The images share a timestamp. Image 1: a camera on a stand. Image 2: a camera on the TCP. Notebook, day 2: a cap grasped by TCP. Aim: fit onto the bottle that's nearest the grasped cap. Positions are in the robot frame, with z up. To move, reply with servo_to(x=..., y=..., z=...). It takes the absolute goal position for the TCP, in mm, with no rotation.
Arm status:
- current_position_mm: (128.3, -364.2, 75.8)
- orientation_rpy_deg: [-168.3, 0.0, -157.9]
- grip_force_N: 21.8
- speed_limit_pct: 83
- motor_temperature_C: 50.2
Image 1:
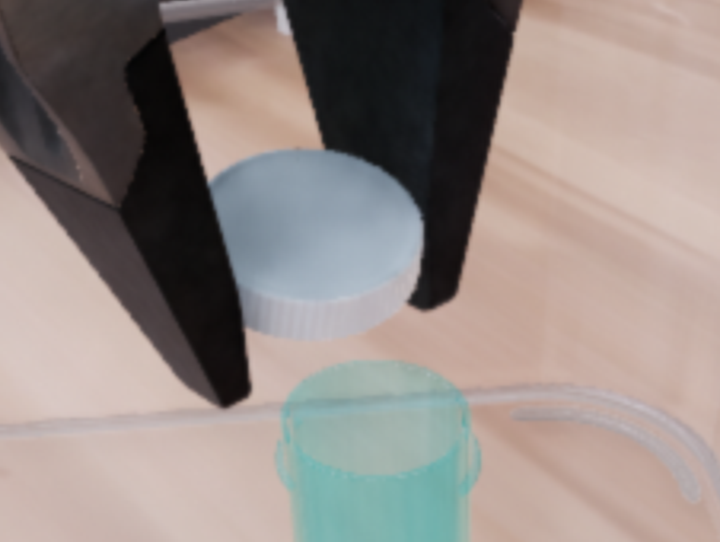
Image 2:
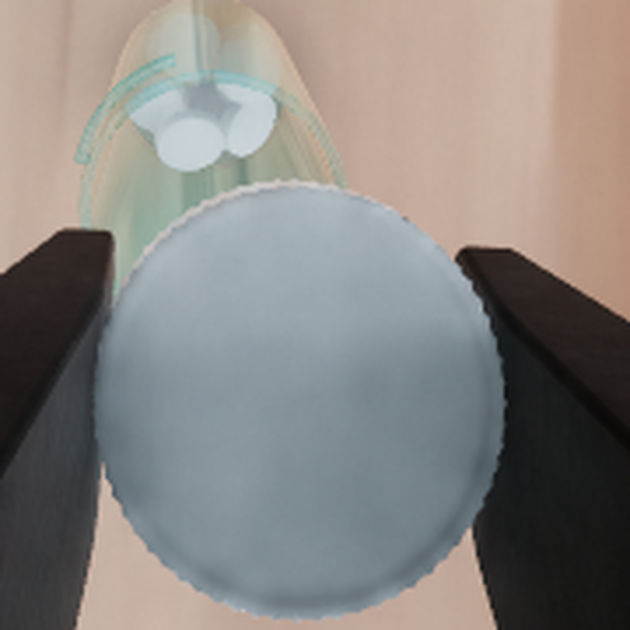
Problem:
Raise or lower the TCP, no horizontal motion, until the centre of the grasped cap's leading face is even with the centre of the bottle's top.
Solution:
servo_to(x=128.3, y=-364.2, z=52.3)
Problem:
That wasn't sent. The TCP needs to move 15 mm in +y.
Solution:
servo_to(x=128.3, y=-349.2, z=75.8)
